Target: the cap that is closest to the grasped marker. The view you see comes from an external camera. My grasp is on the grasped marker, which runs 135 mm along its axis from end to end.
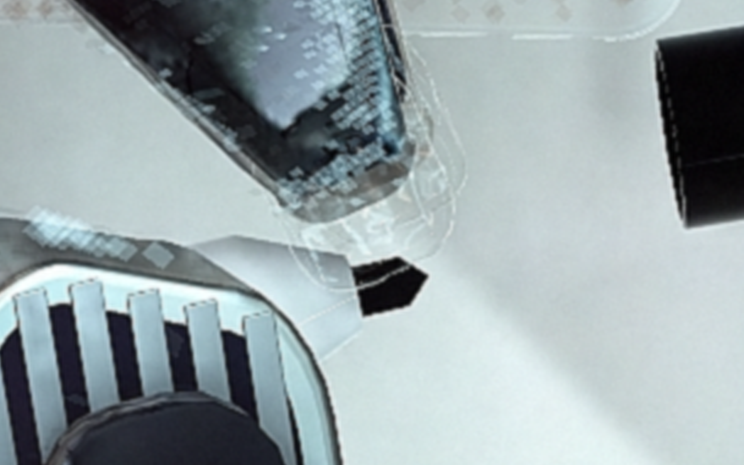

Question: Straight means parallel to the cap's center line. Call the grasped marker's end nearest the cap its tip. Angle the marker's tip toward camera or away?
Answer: toward
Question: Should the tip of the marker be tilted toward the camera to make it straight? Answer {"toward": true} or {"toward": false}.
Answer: {"toward": true}
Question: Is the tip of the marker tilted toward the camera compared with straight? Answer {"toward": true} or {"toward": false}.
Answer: {"toward": false}
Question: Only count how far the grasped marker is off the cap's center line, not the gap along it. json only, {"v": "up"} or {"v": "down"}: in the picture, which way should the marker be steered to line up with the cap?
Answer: {"v": "up"}
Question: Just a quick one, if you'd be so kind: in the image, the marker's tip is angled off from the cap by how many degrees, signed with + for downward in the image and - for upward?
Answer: -4°
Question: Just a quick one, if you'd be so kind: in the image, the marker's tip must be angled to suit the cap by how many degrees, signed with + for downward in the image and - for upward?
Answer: +4°
